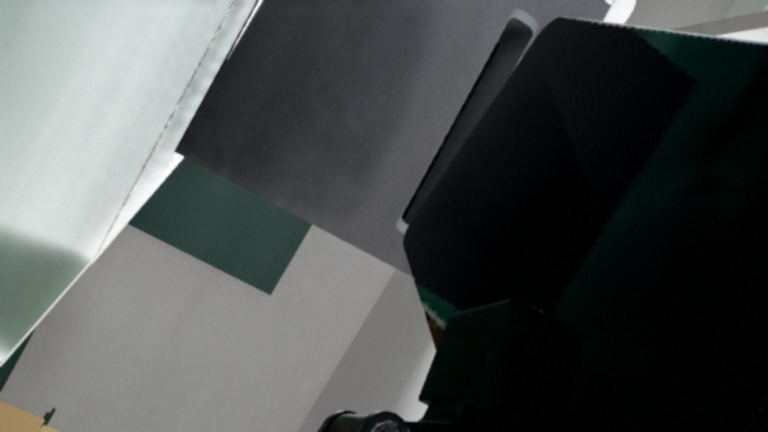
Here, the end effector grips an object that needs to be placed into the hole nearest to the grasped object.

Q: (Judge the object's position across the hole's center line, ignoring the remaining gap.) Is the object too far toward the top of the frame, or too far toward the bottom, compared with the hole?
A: Too far toward the bottom

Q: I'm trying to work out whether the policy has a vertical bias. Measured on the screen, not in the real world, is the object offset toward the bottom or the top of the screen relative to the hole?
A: Bottom

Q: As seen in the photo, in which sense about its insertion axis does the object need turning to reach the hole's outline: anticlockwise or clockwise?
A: anticlockwise

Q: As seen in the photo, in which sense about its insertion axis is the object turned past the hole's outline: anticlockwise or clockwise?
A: clockwise

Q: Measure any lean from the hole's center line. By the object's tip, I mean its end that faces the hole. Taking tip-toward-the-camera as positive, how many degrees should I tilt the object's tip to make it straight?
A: 8 degrees

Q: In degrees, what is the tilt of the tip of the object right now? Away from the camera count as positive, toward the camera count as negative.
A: +8°

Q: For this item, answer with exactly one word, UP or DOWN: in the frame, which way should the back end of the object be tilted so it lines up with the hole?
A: UP

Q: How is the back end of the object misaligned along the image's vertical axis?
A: Tilted down

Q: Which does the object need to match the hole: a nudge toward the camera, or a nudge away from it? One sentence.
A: It needs a nudge away from the camera.

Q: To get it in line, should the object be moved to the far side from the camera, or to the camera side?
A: To the far side from the camera, 7.7 mm.
